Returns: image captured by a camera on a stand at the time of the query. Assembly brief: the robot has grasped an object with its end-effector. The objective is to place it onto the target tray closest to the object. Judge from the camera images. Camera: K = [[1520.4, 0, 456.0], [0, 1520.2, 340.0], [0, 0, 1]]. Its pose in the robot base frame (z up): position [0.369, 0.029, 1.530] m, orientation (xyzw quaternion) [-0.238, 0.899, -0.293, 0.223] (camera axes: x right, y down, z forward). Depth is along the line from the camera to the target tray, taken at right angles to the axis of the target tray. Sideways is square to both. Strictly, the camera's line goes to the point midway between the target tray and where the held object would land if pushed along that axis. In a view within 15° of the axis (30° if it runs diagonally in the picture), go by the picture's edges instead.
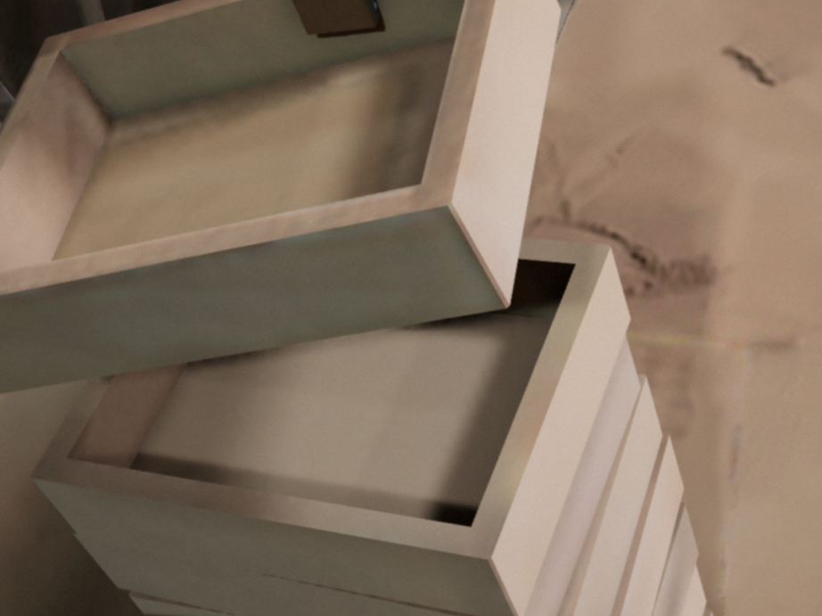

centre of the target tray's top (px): (319, 361)
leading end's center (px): (278, 201)
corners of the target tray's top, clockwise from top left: (189, 209), (612, 244), (491, 561), (27, 478)
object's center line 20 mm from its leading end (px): (247, 156)
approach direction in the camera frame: [0.26, 0.63, 0.73]
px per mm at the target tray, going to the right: 2.9
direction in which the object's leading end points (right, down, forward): [0.39, 0.63, 0.67]
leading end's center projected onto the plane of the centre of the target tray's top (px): (350, 347)

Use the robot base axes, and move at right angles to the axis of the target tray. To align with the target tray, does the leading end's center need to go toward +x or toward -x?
+x

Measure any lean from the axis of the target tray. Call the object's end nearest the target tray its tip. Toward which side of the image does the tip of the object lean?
Right

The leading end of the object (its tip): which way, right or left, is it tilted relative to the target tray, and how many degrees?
Right, 6°

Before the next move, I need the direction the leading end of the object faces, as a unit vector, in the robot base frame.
[-0.14, -0.05, -0.99]

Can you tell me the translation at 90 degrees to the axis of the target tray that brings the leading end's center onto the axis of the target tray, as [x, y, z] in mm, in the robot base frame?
[6.7, 9.9, 0.0]

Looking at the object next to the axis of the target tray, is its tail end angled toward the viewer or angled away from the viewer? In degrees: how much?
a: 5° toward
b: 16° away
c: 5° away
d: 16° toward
c

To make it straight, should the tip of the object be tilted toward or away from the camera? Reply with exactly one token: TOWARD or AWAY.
AWAY

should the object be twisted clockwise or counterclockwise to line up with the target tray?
clockwise

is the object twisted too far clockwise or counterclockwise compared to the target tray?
counterclockwise

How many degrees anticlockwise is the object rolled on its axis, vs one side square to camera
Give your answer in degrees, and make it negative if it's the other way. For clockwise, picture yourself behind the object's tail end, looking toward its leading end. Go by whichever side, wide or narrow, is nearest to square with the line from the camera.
-35

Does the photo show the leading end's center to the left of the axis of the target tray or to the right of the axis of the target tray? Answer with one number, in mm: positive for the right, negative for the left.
11.9

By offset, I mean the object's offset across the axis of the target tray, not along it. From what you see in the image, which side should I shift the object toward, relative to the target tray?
The left
